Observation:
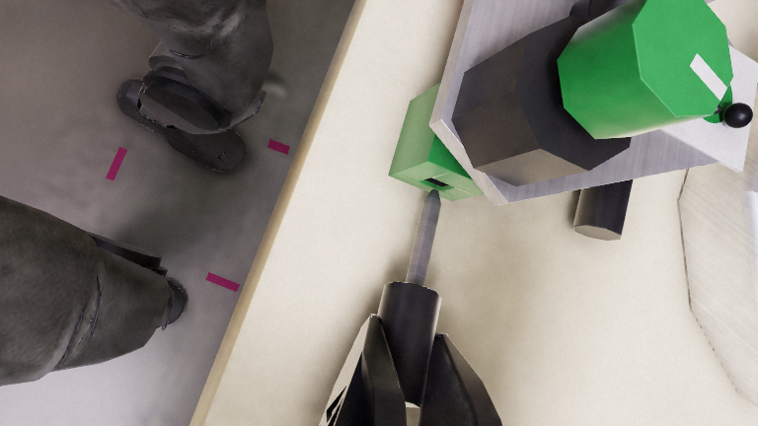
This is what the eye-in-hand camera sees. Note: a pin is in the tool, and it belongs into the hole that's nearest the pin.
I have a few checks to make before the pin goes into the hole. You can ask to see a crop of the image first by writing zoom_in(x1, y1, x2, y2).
zoom_in(370, 170, 500, 300)
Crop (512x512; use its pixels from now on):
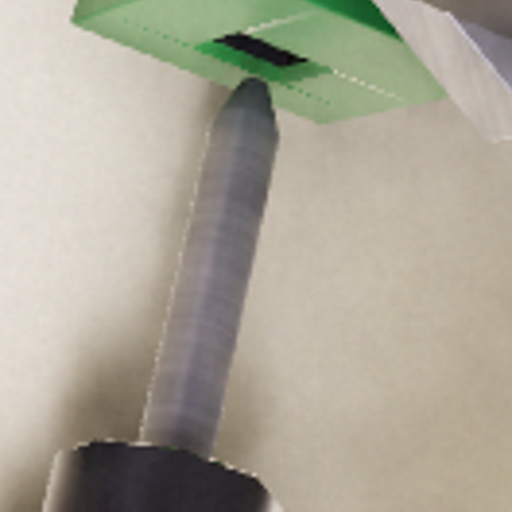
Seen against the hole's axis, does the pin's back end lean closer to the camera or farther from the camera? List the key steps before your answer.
If it were straight, the pin would be seen about 74° from end-on
It's seen about 65° from end-on
Its back end leans 74 - 65 = 9° closer to the camera, so its leading end points farther from the camera
Final answer: Closer
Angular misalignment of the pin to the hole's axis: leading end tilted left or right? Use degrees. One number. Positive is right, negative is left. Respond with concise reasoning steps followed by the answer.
Leading end at (255, 81)
30 mm back along its center line: (167, 487)
If it were straight, that would be at (136, 493)
The difference has a component of 27.3 px right
At about 15.13 px/mm, that's 27.3 / 15.13 = 1.8 mm
Its back end leans asin(1.8 / 30) = 3° that way, so its leading end points left
Final answer: -3
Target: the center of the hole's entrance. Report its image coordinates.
(262, 55)
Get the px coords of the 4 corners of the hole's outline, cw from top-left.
(205, 46), (244, 32), (320, 64), (279, 76)
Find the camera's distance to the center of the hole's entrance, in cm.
16.6 cm
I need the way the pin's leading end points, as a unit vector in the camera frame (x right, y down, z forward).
[0.23, -0.90, 0.37]
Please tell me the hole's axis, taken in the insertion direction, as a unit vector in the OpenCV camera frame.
[0.29, -0.93, 0.21]
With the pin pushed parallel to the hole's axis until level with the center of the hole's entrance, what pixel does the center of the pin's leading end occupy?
(263, 55)
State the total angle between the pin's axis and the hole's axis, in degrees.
10 degrees
